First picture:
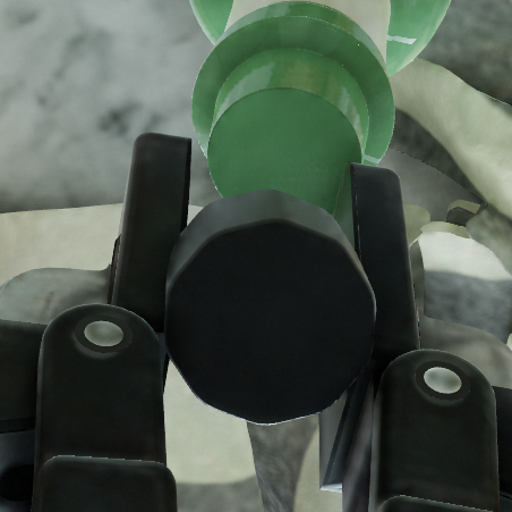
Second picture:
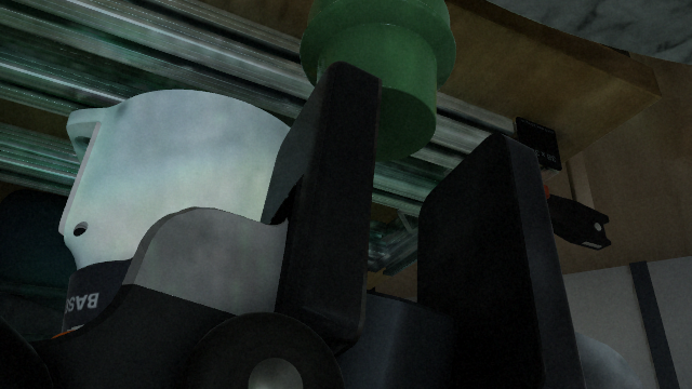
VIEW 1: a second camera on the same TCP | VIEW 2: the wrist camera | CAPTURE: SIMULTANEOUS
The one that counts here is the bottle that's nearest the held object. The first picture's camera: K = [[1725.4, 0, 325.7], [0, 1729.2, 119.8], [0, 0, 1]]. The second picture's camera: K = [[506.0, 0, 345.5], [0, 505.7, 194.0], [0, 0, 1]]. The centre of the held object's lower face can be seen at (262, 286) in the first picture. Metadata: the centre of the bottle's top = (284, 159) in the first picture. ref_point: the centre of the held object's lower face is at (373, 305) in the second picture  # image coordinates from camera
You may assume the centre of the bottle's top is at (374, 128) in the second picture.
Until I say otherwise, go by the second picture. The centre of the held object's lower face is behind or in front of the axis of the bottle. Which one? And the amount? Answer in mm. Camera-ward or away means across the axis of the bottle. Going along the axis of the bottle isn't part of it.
in front, 1.6 mm
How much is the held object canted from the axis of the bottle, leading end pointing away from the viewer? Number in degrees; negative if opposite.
-10
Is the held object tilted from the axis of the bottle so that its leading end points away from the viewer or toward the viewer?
toward
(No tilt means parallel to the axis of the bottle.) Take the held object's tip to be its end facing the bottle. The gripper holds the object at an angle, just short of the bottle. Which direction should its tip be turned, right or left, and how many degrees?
Left, 11 degrees
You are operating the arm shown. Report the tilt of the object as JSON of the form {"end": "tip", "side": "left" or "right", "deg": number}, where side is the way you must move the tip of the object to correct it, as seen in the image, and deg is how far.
{"end": "tip", "side": "left", "deg": 11}
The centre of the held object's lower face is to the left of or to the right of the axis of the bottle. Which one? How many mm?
right, 0.6 mm
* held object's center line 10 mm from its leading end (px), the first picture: (266, 312)
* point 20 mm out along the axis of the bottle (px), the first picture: (271, 230)
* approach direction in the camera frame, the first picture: [0.05, -0.39, 0.92]
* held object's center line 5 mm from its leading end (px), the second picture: (365, 344)
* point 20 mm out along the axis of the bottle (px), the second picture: (371, 238)
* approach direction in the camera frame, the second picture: [0.05, -0.86, 0.51]
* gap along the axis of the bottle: 30.6 mm
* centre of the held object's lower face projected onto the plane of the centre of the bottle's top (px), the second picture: (378, 122)
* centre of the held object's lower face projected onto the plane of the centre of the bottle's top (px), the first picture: (283, 171)
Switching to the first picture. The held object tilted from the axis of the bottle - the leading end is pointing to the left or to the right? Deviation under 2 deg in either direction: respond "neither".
left
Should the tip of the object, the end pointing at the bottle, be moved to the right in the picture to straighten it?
Yes
